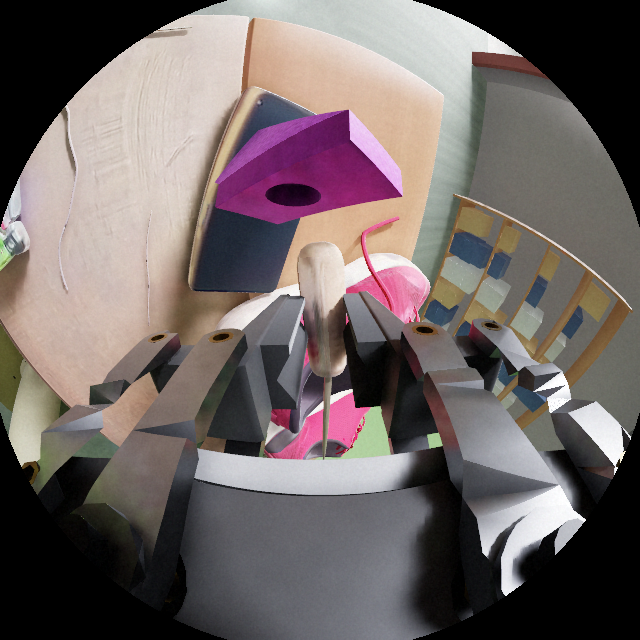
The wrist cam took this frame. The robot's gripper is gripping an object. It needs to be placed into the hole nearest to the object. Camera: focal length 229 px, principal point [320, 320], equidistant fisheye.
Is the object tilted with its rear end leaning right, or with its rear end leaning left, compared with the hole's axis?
Right

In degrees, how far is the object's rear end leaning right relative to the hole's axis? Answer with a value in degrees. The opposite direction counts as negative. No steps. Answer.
8

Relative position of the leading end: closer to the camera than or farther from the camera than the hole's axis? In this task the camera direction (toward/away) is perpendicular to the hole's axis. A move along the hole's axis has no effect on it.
Closer

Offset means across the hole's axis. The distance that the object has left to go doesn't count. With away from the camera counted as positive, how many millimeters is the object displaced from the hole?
-3.5 mm

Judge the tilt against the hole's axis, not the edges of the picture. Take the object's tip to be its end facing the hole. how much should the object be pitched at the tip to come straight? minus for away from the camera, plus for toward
-15°

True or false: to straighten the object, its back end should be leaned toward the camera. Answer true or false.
true
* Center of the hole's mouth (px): [293, 196]
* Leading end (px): [318, 242]
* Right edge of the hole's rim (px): [321, 197]
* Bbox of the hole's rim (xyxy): [265, 183, 321, 206]
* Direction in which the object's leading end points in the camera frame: [-0.08, -0.93, -0.35]
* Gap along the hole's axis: 24.7 mm
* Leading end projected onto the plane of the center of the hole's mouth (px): [320, 194]
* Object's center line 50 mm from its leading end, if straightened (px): [314, 349]
